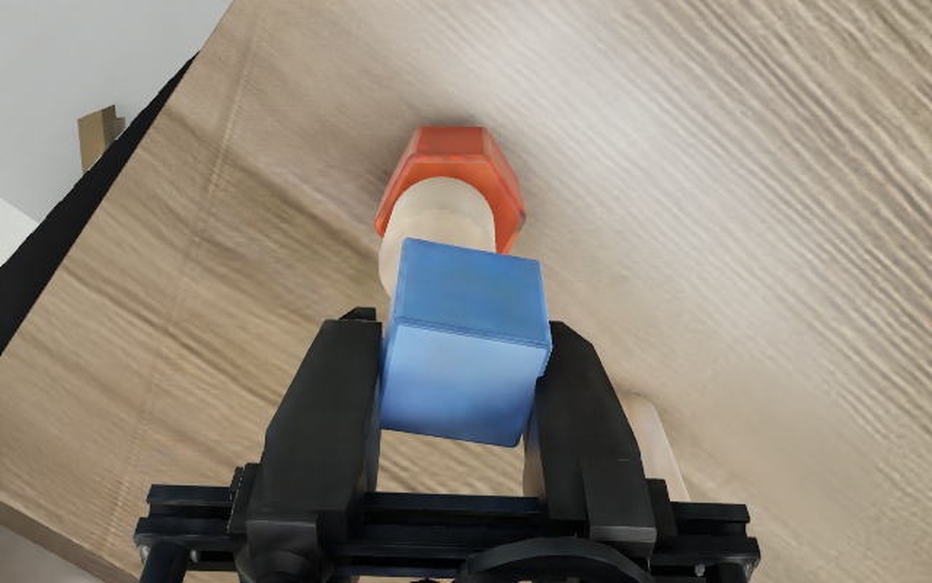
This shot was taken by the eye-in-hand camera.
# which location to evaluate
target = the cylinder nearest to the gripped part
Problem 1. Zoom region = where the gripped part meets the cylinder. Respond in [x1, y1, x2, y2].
[290, 140, 580, 430]
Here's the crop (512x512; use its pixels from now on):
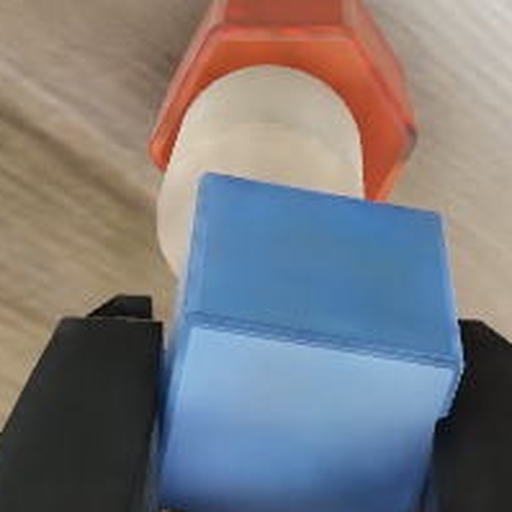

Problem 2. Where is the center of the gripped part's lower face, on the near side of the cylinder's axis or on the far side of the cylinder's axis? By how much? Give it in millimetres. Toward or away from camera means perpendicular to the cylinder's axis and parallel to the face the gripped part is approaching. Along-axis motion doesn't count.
Near side, 1 mm

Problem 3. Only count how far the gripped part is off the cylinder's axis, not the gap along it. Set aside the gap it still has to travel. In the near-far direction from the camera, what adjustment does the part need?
Move it farther from the camera.

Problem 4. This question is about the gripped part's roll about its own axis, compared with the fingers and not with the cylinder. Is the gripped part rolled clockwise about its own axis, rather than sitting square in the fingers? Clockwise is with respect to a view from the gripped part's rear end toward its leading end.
Yes

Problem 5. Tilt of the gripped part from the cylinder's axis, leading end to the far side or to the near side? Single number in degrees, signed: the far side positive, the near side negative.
-12

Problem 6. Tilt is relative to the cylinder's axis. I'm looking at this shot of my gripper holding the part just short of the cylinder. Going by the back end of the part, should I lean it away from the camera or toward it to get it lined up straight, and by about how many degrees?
Toward the camera, 12°
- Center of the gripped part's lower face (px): (300, 282)
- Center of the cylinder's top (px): (260, 224)
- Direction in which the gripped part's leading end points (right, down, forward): [0.00, -0.58, 0.81]
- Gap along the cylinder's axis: 21 mm
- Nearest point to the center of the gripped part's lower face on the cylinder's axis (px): (254, 286)
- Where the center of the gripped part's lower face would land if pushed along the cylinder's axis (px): (301, 220)
